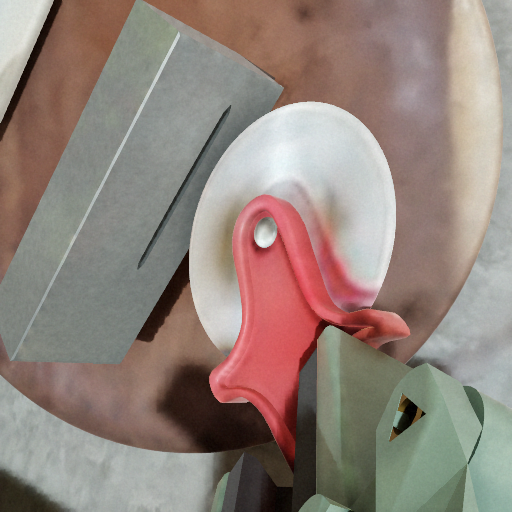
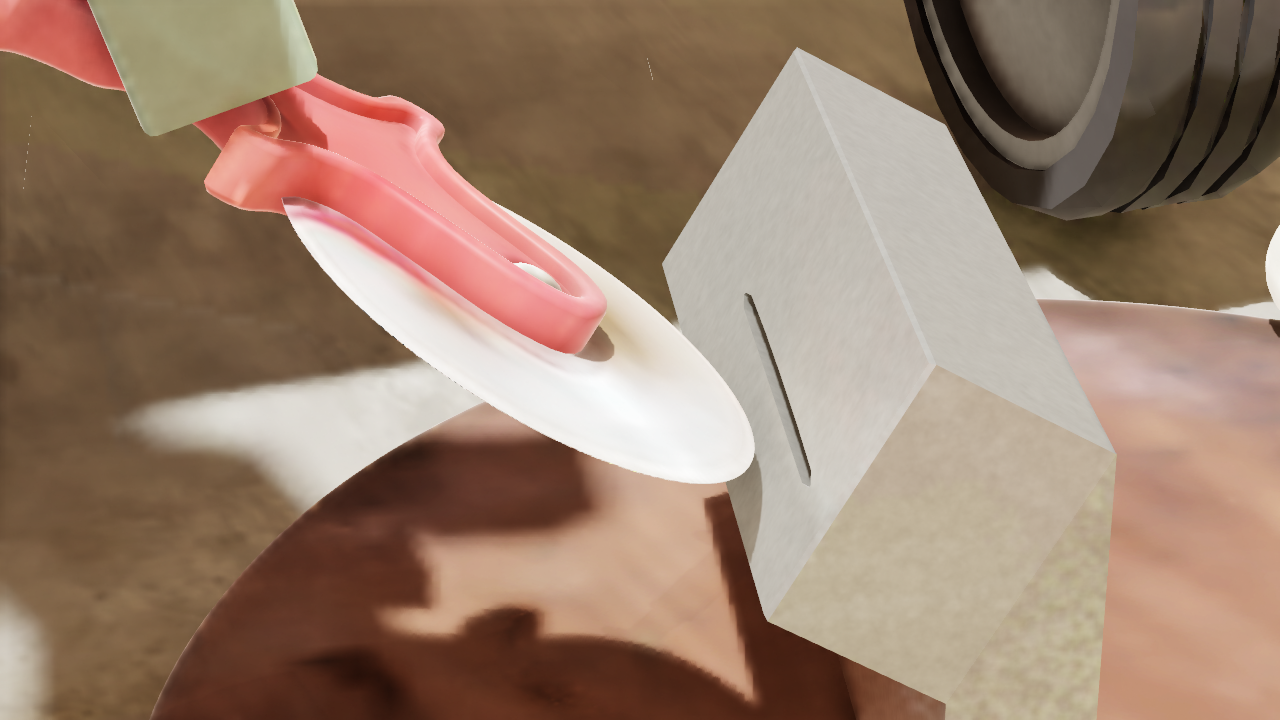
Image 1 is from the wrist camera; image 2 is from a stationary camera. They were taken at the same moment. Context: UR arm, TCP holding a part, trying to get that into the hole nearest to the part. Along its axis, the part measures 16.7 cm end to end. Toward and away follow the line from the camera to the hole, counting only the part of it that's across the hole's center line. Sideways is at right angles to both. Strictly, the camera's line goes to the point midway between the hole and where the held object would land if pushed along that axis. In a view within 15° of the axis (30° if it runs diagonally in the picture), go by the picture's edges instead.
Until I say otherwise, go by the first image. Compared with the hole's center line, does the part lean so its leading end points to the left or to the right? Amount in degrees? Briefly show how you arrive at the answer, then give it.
Leading end at [216, 164]
50 mm back along its center line: [304, 270]
If it were straight, that would be at [314, 265]
The difference has a component of 10.4 px to the left
At about 4.13 px/mm, that's 10.4 / 4.13 = 2.5 mm
Its rear end leans asin(2.5 / 50) = 3° that way, so its leading end points to the right
Final answer: Right, 3°
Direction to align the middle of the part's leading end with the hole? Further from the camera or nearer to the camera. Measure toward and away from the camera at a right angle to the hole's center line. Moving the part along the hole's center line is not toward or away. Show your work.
The first image: leading end at [216, 164], hole at [181, 191]
The second image: leading end at [752, 434], hole at [776, 383]
Let g be the gap along the axis, d the offset away from the first image's camera, and s the offset to the right in the first image
s ≈ 13.4 mm
In the first image it looks 0.4 mm out along the axis: 0.67 g + 0.74 d - 0.04 s = 0.4
In the second image it looks -0.1 mm out along the axis: 0.94 g + 0.23 d - 0.25 s = -0.1
Solving: g = 4.0 mm, d = -2.4 mm
Final answer: Further
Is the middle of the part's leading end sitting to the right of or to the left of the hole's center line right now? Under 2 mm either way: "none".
Right
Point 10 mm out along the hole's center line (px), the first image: [196, 209]
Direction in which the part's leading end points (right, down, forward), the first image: [-0.47, -0.61, 0.64]
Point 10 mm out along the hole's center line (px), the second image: [712, 352]
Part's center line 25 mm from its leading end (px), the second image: [591, 346]
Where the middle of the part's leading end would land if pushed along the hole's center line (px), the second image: [777, 447]
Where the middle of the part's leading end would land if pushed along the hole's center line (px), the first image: [210, 157]
